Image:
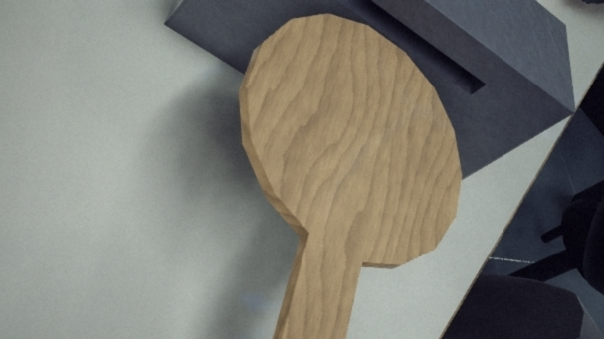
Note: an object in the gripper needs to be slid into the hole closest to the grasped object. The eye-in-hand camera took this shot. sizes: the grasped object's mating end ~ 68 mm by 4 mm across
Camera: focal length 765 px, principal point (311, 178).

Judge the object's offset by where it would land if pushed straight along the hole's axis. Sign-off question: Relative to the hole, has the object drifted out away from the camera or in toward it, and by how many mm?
Out away from the camera, 1.5 mm

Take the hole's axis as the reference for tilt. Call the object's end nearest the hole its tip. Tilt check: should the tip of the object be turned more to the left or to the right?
left

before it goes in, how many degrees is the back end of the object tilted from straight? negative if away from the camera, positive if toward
-6°

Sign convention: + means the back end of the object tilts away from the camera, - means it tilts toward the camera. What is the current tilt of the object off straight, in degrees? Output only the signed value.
+6

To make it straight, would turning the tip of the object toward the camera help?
No

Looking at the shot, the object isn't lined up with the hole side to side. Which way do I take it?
Right

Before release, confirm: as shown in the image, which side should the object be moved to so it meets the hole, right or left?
Right

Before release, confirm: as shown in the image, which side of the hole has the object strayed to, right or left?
Left
